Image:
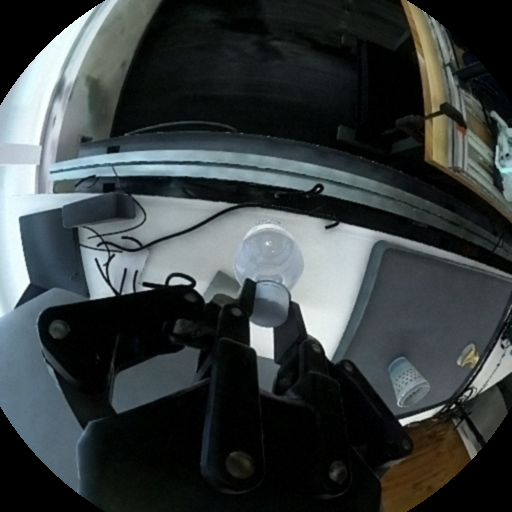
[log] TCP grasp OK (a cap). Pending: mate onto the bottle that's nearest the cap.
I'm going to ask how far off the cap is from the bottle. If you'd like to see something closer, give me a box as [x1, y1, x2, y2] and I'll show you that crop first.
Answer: [210, 240, 310, 340]
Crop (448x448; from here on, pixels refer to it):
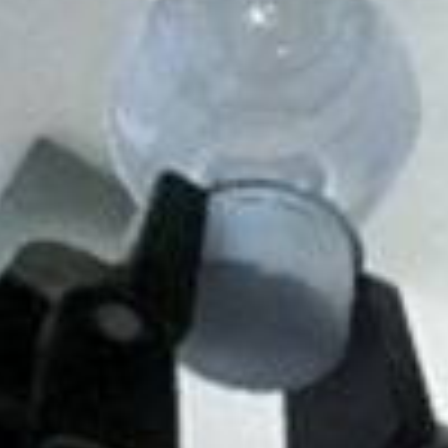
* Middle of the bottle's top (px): (263, 175)
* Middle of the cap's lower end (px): (266, 248)
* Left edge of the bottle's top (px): (194, 176)
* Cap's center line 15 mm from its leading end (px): (248, 326)
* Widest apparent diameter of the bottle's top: 137 px
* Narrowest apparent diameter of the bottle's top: 125 px
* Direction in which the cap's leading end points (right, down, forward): [0.20, -0.52, 0.83]
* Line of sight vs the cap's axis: 43°
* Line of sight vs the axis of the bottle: 22°
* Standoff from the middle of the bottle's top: 31.6 mm
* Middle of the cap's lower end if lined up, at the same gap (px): (264, 259)
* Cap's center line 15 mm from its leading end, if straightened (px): (266, 301)
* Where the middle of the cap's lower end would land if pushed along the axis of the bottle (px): (265, 166)
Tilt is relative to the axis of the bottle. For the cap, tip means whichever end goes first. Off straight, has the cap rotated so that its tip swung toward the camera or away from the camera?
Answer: Toward the camera
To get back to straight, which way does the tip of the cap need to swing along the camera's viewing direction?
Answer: Away from the camera
